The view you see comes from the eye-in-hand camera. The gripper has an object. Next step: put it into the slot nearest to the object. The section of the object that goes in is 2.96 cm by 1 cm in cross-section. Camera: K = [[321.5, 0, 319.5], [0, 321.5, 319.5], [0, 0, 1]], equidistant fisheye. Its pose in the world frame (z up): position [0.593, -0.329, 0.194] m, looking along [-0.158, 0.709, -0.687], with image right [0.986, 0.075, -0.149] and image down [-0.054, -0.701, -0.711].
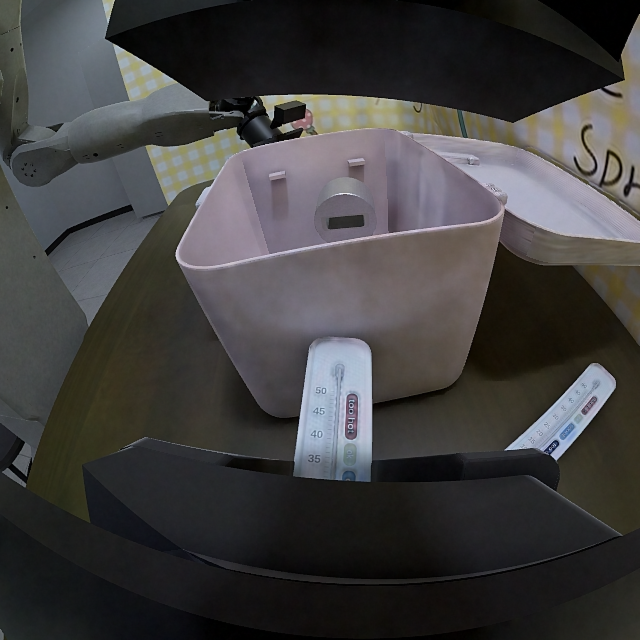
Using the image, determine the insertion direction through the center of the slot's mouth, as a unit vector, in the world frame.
[0.00, 1.00, 0.00]

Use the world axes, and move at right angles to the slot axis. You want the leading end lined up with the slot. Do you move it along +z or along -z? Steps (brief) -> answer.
Move right ≈ 0.6 mm, along [0.99, 0.00, -0.13]
Move farther from the camera ≈ -2.7 mm, along [-0.13, 0.00, -0.99]
z: 0.6 × -0.13 + -2.7 × -0.99 = 2.6 mm
So: +z

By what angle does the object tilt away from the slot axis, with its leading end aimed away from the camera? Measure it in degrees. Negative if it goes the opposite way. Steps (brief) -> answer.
If it were straight, the object would be seen about 49° from end-on
It's seen about 50° from end-on
Its tail end leans 50 - 49 = 1° farther from the camera, so its leading end points closer to the camera
So: -1

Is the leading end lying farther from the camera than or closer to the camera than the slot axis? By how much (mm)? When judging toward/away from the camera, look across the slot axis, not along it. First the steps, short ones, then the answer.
Leading end at (340, 342), slot at (345, 222)
Gap along the axis ≈ 122.8 mm
Pushed straight in, it lands at (344, 225)
Its miss has a component of 3.0 px farther from the camera
Scale that way ≈ 1.11 px/mm
Offset = 3.0 / 1.11 = 2.7 mm
So: Farther, 2.7 mm

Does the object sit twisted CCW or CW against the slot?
It sits twisted 10° CW.

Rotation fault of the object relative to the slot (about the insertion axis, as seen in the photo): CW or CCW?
CW
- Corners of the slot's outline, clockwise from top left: (325, 218), (363, 214), (365, 226), (327, 229)
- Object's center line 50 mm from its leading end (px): (334, 436)
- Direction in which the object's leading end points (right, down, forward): [0.08, -0.72, 0.69]
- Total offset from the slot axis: 2.8 mm
